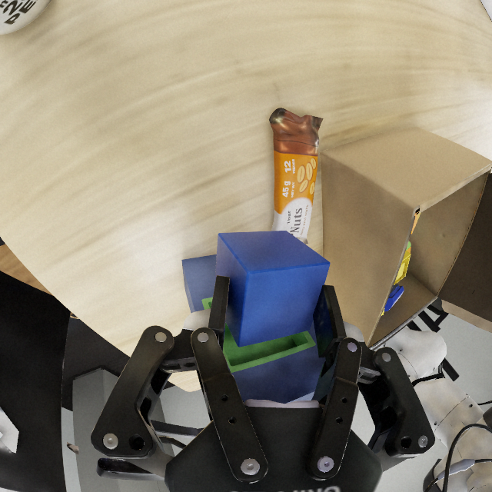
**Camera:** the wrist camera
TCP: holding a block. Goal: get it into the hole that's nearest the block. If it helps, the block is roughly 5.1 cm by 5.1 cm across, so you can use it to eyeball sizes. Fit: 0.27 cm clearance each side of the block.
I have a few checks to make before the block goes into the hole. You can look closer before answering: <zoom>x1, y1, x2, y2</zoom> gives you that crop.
<zoom>160, 200, 370, 410</zoom>
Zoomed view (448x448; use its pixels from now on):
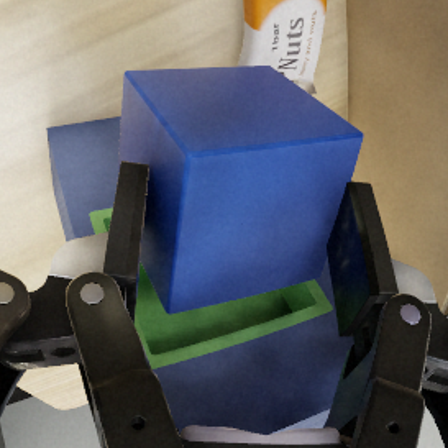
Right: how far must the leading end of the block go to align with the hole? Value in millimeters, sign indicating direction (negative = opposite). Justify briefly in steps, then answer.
Leading end at [213, 244], hole at [205, 261]
Gap along the axis ≈ 9.9 mm
Pushed straight in, it lands at [209, 263]
Its miss has a component of 4.5 px right
Scale that way ≈ 2.99 px/mm
Offset = 4.5 / 2.99 = 1.5 mm
Answer: -1.5
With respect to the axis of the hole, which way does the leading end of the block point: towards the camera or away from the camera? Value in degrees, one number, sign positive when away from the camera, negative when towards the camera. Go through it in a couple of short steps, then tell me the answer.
Leading end at [213, 244]
50 mm back along its center line: [237, 102]
If it were straight, that would be at [236, 123]
The difference has a component of 23.7 px away from the camera
At about 2.22 px/mm, that's 23.7 / 2.22 = 10.7 mm
Its tail end leans asin(10.7 / 50) = 12° that way, so its leading end points towards the camera
Answer: -12
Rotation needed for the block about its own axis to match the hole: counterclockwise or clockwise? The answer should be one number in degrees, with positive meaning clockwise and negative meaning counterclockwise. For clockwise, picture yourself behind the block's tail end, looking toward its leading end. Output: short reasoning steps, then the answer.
Across its leading end, its midline runs from [137, 257] to [280, 231]
Matched to the hole, that would run from [137, 257] to [281, 231]
So it's rolled about 0°
Answer: 0
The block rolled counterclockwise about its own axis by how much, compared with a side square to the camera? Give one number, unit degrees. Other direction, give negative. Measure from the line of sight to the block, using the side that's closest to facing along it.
31
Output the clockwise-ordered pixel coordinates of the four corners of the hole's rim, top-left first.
[102, 218], [245, 188], [317, 304], [151, 356]
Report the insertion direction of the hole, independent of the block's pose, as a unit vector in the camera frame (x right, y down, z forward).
[-0.08, 0.81, 0.58]
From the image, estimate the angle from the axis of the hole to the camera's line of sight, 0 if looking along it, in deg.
37
